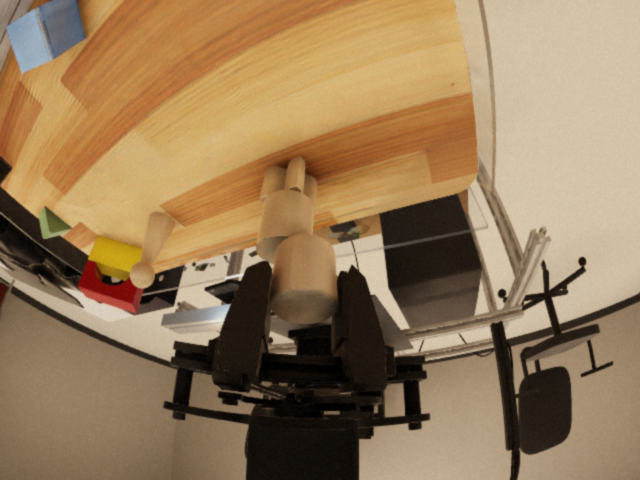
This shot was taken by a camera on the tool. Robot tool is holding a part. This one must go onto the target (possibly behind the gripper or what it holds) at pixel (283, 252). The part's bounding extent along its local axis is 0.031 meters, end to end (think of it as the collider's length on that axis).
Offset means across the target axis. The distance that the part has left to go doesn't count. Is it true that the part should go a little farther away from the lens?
Yes
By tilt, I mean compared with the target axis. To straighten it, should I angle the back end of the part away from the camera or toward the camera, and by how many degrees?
Away from the camera, 11 degrees
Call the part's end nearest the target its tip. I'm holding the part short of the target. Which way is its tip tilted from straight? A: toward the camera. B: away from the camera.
B
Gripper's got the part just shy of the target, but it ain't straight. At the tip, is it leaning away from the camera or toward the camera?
Away
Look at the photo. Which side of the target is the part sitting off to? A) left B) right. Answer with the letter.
B
